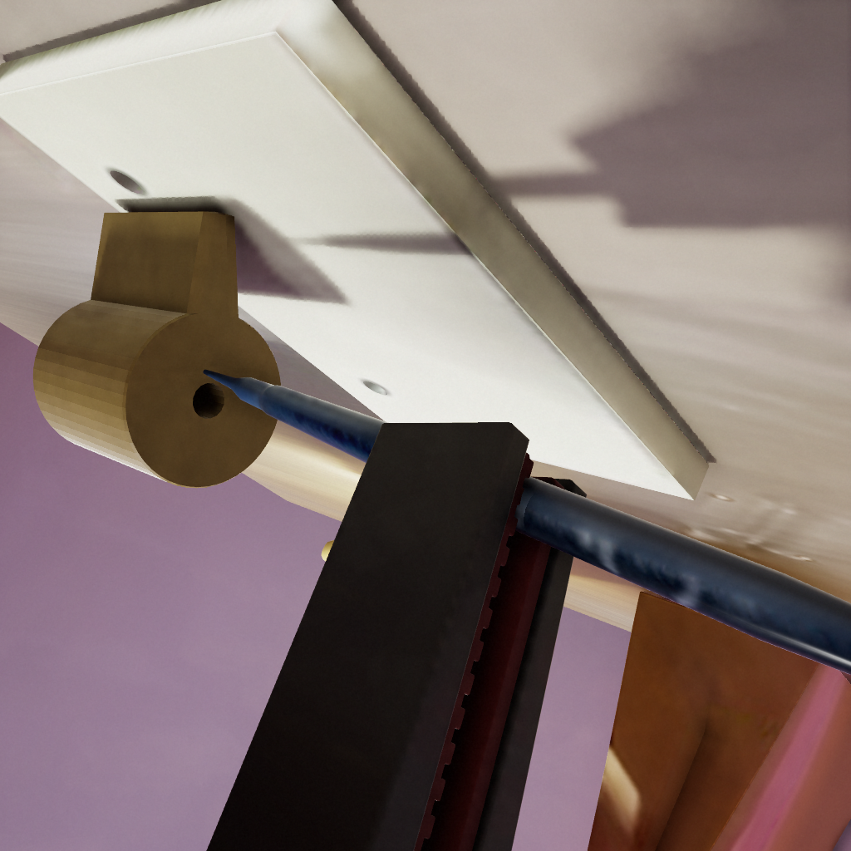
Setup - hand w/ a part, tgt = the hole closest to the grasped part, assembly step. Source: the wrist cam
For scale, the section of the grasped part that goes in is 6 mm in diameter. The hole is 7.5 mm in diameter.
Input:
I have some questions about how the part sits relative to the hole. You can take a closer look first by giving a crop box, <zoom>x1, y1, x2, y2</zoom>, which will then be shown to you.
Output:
<zoom>150, 280, 300, 430</zoom>
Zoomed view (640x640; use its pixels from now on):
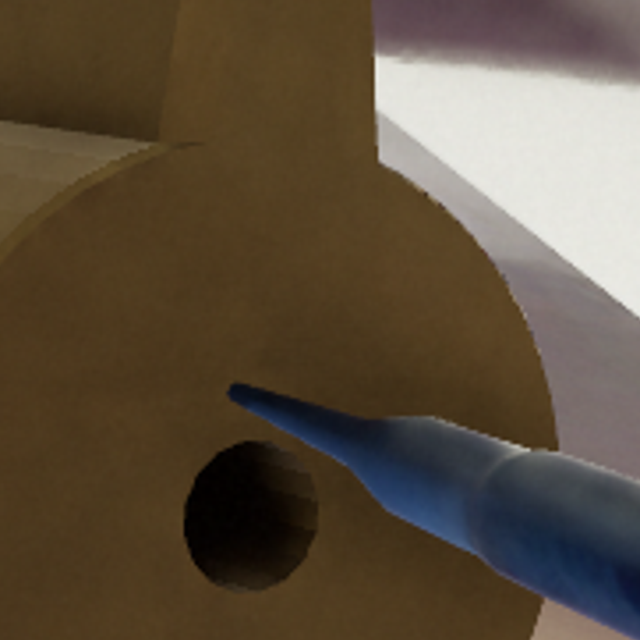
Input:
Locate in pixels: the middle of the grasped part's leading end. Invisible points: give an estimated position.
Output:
(236, 392)
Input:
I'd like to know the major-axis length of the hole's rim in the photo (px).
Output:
153 px
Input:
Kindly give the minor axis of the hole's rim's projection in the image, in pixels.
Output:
131 px
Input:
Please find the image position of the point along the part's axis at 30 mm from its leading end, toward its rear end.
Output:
(575, 533)
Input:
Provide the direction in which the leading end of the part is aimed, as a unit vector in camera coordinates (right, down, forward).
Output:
[-0.66, -0.24, 0.71]
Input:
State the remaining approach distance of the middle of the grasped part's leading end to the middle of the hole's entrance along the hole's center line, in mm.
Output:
2 mm
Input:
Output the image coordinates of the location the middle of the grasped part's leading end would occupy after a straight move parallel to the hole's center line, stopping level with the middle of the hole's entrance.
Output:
(216, 387)
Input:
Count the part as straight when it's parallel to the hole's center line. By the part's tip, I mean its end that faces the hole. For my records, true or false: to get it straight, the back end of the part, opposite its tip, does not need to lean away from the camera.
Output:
False
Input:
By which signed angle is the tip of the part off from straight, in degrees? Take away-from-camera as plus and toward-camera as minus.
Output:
+2°
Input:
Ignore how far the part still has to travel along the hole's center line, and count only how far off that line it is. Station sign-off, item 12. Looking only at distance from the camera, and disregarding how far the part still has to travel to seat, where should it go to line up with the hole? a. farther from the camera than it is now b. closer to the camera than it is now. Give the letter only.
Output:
a
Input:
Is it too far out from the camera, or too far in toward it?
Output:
Too far in toward the camera, 4 mm.
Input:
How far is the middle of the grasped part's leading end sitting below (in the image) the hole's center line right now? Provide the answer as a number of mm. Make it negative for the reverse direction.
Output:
-6
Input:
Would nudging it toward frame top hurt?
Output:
Yes
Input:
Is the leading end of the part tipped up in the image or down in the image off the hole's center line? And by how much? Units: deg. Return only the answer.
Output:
Up, 5°
